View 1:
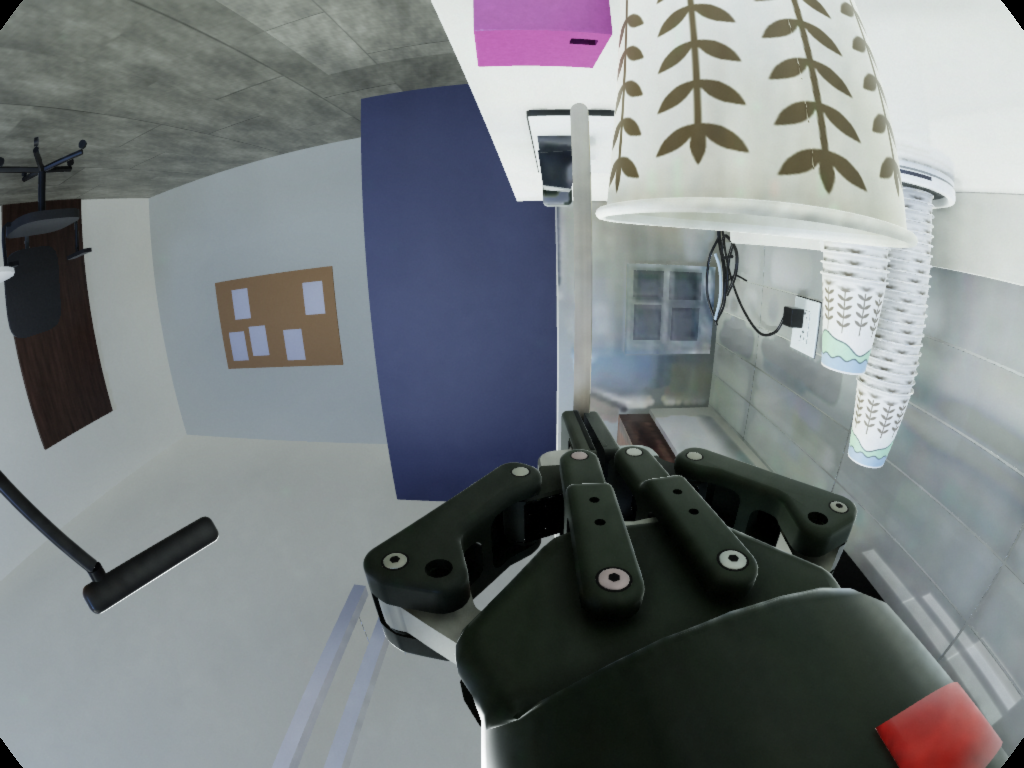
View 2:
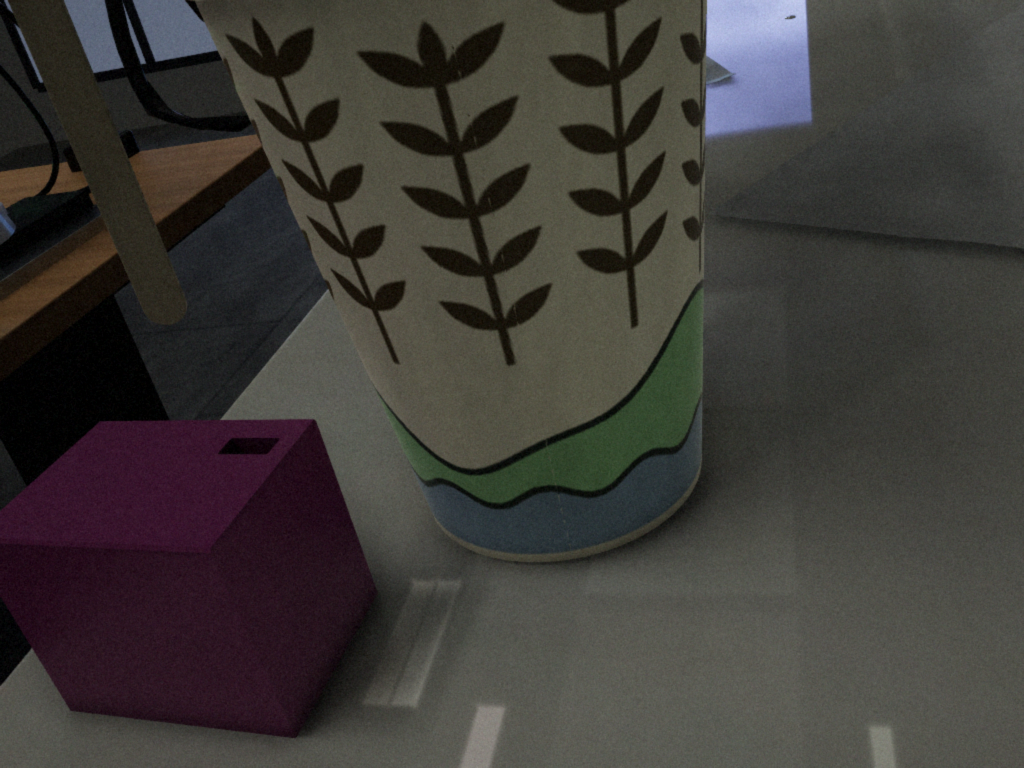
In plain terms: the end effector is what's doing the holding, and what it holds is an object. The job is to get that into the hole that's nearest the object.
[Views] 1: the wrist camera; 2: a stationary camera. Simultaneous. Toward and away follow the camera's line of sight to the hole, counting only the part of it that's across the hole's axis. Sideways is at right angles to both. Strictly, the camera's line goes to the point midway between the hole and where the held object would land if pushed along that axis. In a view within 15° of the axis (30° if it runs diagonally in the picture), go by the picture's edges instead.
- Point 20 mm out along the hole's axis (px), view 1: (586, 88)
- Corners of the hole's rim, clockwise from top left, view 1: (571, 38), (598, 40), (595, 45), (569, 43)
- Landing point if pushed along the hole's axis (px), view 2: (227, 454)
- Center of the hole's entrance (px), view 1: (583, 41)
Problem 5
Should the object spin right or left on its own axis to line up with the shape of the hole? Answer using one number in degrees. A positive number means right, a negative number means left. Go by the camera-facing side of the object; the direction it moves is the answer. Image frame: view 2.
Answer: -26
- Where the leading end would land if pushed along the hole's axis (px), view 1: (575, 44)
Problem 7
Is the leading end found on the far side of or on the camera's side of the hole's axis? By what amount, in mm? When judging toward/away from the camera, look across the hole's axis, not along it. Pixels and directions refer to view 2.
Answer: Camera's side, 0.1 mm
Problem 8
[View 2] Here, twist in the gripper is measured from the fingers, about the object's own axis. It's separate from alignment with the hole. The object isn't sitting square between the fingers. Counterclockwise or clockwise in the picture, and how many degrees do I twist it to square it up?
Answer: Clockwise, 26°
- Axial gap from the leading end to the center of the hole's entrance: 25.5 mm
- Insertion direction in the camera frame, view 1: [-0.03, -0.95, -0.32]
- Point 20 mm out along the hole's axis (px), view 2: (207, 344)
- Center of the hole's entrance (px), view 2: (248, 446)
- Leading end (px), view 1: (578, 103)
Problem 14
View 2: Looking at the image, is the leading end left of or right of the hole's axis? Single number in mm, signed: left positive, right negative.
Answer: 3.7
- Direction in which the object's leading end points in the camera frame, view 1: [-0.03, -0.94, -0.33]
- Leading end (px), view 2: (172, 322)
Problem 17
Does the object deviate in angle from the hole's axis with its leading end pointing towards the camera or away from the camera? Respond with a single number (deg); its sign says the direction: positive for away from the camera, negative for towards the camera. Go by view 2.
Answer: 0
